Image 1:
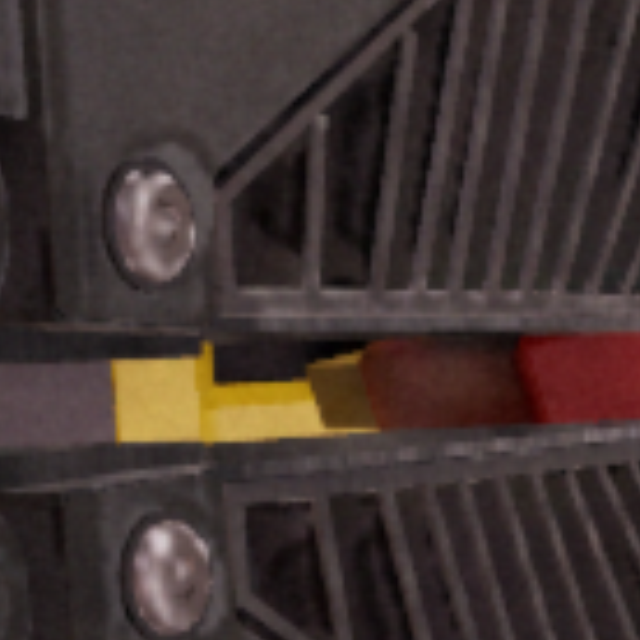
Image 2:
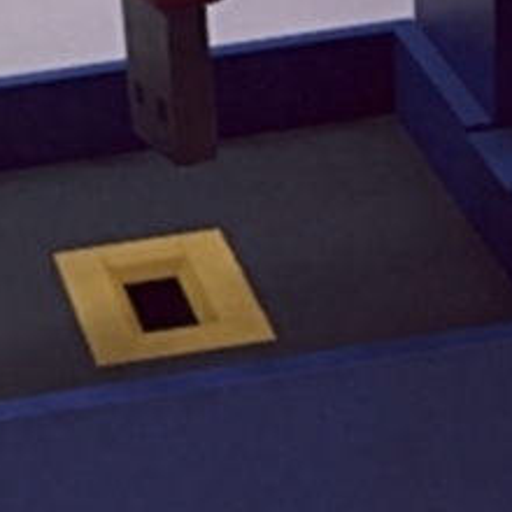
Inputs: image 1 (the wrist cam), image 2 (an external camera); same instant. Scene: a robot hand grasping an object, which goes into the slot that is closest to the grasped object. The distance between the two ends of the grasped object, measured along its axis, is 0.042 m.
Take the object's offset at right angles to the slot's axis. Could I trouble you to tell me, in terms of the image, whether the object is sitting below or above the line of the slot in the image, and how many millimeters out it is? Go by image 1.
Below, 2.4 mm
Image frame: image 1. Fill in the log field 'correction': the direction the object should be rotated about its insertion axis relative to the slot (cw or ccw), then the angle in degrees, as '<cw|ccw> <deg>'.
cw 12
